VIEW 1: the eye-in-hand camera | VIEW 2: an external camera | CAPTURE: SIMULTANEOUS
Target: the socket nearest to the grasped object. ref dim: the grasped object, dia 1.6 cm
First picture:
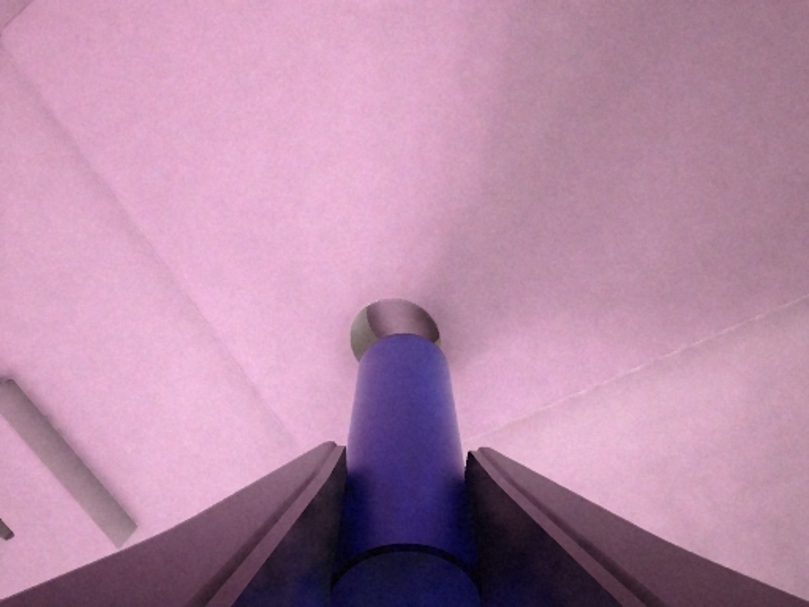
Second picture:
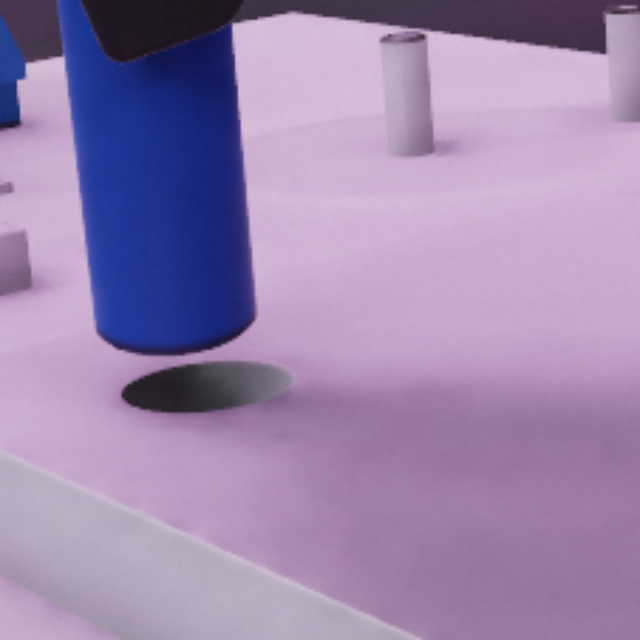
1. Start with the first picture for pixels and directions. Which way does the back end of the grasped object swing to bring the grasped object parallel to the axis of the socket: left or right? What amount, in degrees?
Left, 9 degrees

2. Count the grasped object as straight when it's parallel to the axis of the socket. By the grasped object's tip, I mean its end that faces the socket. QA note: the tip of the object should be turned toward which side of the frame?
Right

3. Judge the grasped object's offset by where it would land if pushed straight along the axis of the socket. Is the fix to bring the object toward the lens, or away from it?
Toward the lens, 1 mm.

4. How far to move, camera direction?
1 mm toward the camera.
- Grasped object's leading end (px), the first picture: x=403, y=373
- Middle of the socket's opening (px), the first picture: x=394, y=341
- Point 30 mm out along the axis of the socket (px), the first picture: x=356, y=432
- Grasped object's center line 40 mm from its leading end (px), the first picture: x=405, y=543
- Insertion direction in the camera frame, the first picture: [0.16, -0.36, 0.92]
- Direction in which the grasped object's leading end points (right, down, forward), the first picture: [-0.01, -0.36, 0.93]
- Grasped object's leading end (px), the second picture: x=176, y=322
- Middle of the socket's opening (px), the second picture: x=207, y=384
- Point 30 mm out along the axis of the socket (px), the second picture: x=179, y=87
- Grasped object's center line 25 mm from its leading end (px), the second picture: x=151, y=81
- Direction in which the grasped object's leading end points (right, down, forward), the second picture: [0.08, 0.91, 0.40]
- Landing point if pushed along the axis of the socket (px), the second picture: x=183, y=395
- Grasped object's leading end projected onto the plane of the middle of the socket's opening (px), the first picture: x=410, y=354

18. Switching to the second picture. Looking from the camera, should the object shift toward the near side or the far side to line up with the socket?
Far side

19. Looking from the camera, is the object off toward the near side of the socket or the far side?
Near side
